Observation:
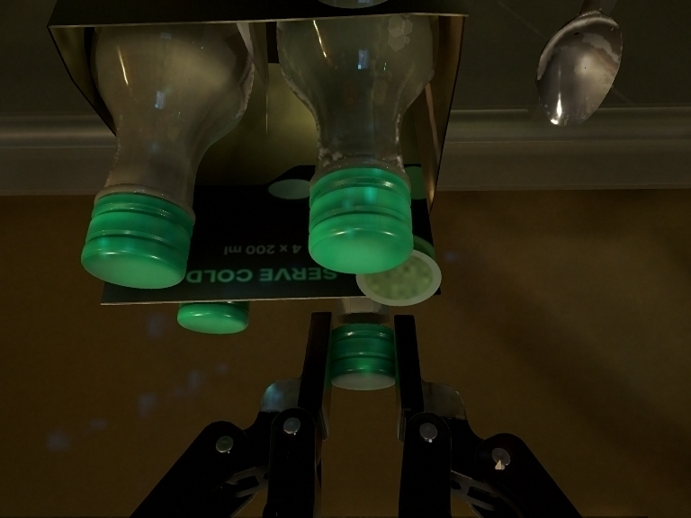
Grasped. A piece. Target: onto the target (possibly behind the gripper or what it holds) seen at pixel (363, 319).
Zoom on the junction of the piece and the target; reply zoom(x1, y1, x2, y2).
zoom(290, 270, 420, 400)
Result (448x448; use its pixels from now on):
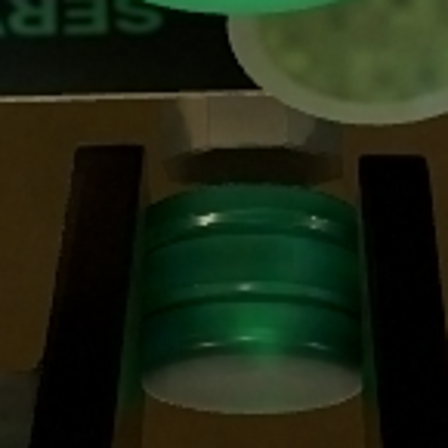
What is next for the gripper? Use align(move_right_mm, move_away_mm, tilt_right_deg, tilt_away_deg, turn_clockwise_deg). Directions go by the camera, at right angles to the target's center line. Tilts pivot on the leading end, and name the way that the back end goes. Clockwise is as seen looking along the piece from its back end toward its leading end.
align(0.2, -4.0, 1, 7, 0)
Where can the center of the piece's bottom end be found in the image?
(251, 226)
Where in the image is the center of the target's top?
(252, 169)
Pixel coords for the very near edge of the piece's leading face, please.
(251, 179)
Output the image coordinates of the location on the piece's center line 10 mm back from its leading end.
(250, 316)
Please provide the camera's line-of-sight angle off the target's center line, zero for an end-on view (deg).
74
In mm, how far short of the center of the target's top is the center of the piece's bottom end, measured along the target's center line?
5.1 mm
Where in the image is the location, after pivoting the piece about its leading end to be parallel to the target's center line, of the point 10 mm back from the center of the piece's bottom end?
(253, 319)
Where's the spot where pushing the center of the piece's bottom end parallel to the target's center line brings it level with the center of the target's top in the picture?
(250, 180)
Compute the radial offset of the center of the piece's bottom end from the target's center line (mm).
4.0
